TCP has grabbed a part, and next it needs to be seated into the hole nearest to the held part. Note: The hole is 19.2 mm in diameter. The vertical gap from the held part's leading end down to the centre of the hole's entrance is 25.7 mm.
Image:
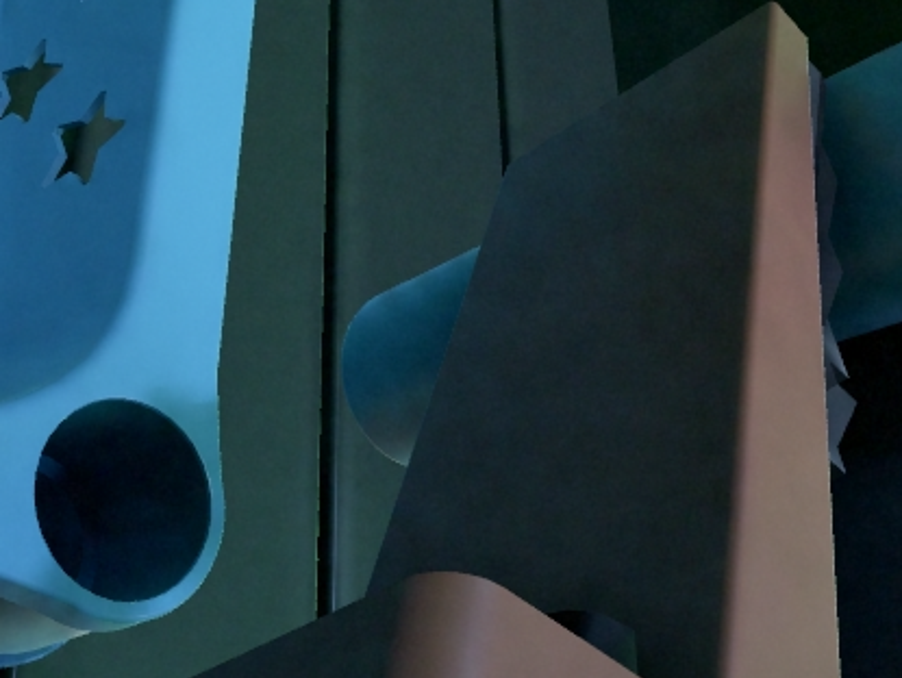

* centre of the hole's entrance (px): (129, 496)
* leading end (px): (407, 381)
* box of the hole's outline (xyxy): [36, 399, 211, 600]
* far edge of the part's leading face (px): (466, 358)
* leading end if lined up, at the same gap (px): (322, 421)

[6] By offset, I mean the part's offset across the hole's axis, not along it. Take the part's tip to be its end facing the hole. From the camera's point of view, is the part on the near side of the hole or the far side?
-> The far side.

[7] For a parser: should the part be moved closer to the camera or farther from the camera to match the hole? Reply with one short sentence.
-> It should be moved closer to the camera.

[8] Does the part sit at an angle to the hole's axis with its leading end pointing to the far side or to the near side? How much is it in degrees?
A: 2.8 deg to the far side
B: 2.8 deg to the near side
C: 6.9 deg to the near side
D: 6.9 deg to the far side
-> D

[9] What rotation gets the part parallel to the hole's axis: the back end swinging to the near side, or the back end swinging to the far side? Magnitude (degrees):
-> 6.9 deg to the far side
